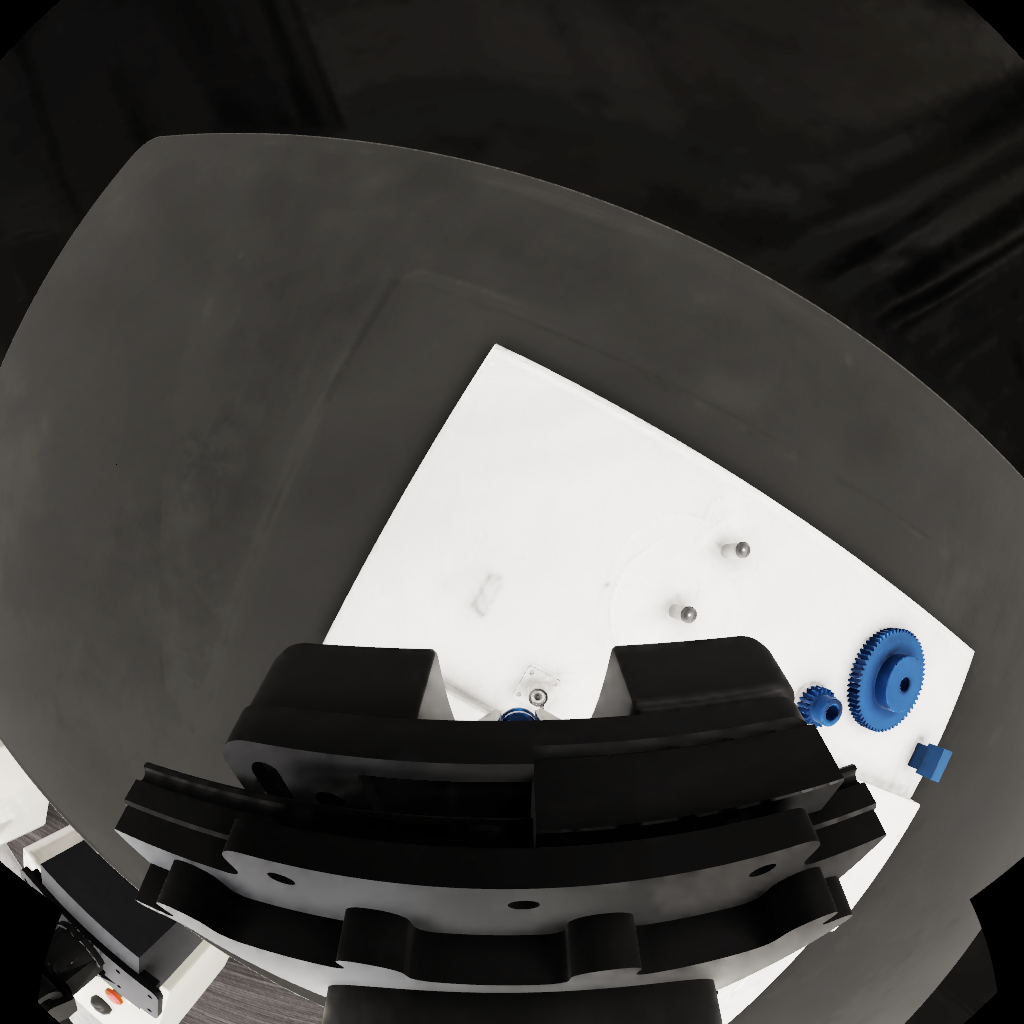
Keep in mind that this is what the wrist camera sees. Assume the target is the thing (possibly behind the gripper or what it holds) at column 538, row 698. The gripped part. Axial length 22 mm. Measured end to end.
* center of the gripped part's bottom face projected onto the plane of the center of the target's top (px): (518, 699)
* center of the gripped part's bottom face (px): (518, 726)
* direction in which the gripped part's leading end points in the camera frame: [0.00, 0.33, 0.95]
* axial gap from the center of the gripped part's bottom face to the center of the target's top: 36.8 mm
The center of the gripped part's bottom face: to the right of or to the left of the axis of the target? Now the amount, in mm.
8.9 mm left
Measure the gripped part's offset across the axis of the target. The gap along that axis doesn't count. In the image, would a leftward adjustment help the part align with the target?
No
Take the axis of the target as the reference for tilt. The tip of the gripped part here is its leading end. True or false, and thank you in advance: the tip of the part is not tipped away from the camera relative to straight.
False
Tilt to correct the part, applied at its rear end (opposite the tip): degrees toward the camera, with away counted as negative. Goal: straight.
-12.2°
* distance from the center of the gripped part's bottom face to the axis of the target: 8.9 mm
